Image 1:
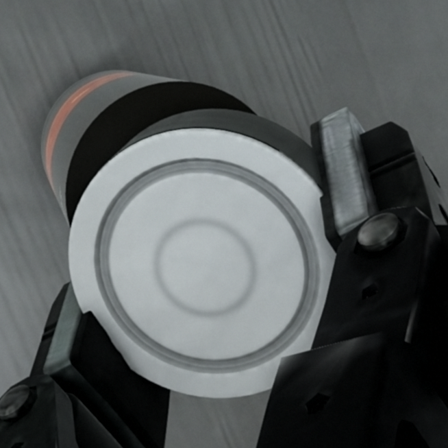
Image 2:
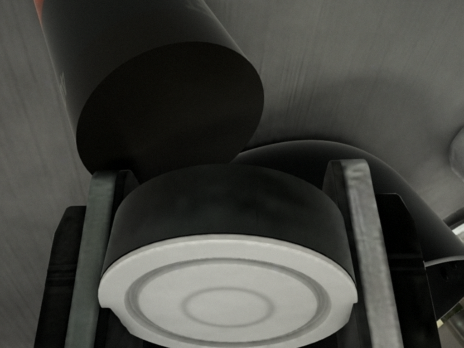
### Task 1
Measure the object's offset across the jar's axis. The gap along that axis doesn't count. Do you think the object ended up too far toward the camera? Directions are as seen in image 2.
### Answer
No

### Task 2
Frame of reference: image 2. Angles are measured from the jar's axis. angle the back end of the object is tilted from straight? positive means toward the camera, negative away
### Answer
+9°

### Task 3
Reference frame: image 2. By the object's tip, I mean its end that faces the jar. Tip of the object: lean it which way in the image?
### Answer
Left

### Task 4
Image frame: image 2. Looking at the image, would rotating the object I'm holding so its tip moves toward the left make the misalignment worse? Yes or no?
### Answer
No
